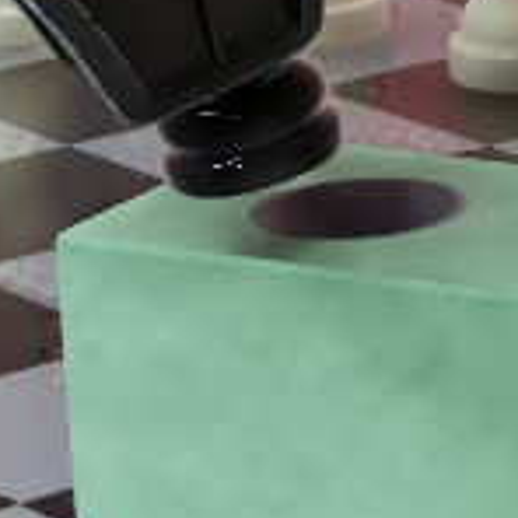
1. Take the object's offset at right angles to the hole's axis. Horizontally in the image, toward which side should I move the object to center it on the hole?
The right.

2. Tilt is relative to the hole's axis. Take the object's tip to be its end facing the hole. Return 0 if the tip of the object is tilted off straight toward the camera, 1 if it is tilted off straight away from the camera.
1

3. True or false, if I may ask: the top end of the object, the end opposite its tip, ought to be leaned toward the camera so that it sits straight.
False

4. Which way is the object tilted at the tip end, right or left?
Right

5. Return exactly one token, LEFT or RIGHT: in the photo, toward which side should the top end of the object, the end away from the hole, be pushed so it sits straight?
RIGHT

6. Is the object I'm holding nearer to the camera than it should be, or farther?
It's nearer than it should be.
